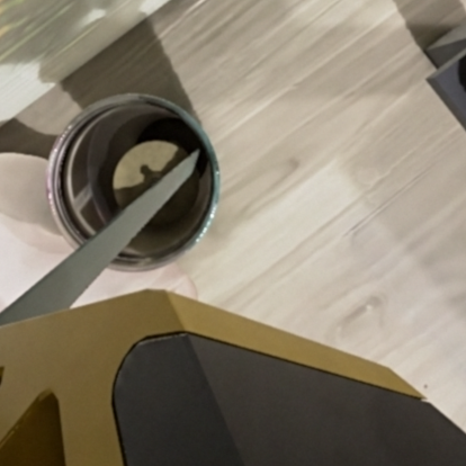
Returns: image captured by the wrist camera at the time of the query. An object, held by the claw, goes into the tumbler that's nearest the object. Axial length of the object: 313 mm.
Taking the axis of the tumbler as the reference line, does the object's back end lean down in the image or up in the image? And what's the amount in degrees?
0°
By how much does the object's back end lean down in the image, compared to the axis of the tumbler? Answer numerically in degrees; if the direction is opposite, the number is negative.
0
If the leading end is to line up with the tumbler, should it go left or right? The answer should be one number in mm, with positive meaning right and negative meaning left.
-34.2
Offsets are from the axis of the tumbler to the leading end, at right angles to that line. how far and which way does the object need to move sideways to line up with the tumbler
34.2 mm left
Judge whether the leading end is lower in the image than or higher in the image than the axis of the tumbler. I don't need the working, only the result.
higher
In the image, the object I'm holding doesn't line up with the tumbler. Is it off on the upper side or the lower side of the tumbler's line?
upper
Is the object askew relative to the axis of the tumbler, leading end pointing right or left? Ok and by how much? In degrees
right, 1°
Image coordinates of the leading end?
(196, 159)
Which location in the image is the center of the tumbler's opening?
(131, 182)
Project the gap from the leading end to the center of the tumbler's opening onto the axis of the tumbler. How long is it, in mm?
Can't tell exactly when looking along the axis: probably 0 to 15 mm. A side view would help.
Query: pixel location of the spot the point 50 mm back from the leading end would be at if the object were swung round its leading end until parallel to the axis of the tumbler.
(185, 169)
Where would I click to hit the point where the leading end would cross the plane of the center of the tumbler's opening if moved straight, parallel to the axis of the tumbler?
(196, 158)
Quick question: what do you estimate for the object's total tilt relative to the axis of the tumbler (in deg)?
1°
